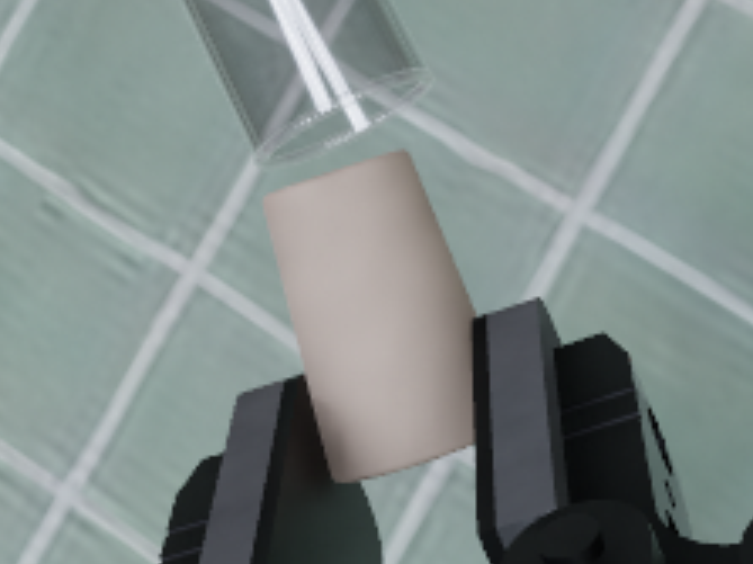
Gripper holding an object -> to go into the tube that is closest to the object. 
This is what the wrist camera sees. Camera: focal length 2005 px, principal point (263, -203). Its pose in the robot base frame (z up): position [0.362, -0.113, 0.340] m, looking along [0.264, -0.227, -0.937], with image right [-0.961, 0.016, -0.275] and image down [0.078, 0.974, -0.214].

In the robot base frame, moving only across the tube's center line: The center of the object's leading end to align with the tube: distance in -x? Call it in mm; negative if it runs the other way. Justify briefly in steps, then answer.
Move right ≈ 3.2 mm, along [-0.88, -0.42, -0.19]
Move away from the camera ≈ -1.9 mm, along [0.17, 0.10, -0.98]
x: 3.2 × -0.88 + -1.9 × 0.17 = -3.1 mm
=> 3.1
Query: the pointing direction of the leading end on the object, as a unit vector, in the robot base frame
[0.28, -0.95, 0.08]
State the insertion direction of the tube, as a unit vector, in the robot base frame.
[0.43, -0.90, -0.01]
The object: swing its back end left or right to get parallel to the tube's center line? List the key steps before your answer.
Leading end at (334, 172)
20 mm back along its center line: (400, 371)
If it were straight, that would be at (426, 360)
The difference has a component of 28.6 px left
At about 10.39 px/mm, that's 28.6 / 10.39 = 2.8 mm
Its back end leans asin(2.8 / 20) = 8° that way, so its leading end points right
=> Right
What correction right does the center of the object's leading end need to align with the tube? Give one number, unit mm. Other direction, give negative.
3.2
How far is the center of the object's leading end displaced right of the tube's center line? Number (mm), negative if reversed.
-3.2
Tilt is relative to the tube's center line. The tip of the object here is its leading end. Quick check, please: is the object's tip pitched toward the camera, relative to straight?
Yes
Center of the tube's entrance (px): (347, 125)
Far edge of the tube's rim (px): (353, 139)
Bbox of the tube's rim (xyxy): [269, 83, 424, 166]
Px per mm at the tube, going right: 10.1
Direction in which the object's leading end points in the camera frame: [-0.31, -0.93, 0.21]
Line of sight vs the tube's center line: 80°
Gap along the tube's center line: 3.2 mm
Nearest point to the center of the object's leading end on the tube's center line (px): (361, 154)
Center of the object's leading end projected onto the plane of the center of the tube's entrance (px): (319, 143)
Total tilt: 11°
